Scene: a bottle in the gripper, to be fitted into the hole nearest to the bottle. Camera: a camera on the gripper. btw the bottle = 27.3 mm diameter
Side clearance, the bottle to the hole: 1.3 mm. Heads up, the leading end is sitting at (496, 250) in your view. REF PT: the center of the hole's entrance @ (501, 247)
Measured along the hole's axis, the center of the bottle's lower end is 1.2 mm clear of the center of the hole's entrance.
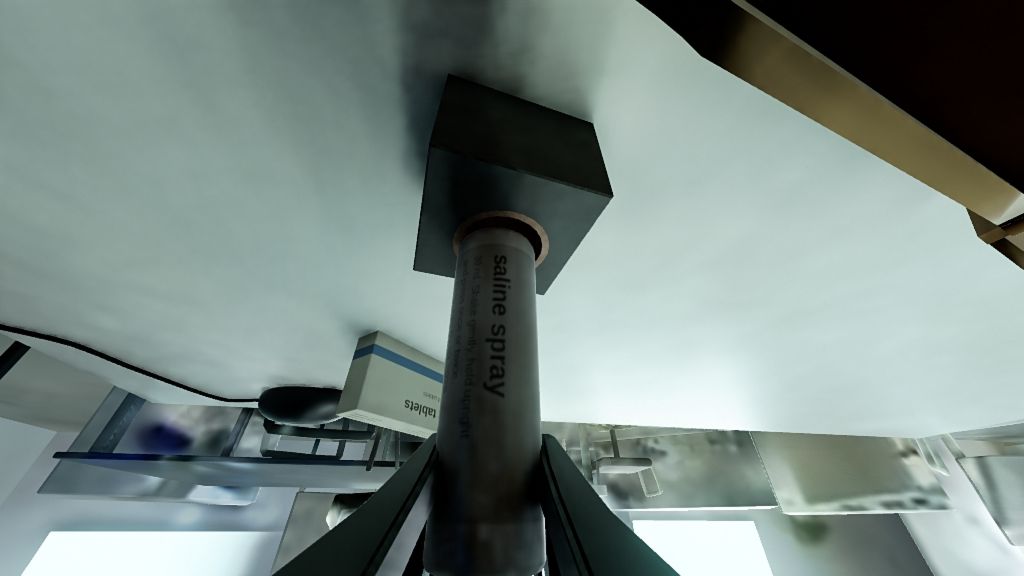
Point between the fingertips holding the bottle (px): (489, 454)
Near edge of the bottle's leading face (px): (497, 225)
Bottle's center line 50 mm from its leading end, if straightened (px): (491, 385)
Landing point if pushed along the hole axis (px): (496, 247)
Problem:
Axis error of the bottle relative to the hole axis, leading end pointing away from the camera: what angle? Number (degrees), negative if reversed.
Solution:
-4.9
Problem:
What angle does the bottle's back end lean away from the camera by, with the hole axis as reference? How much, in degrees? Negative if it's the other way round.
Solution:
4.9
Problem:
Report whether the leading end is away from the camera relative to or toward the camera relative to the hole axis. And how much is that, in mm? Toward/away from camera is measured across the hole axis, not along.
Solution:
0 mm
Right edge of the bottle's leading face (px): (533, 251)
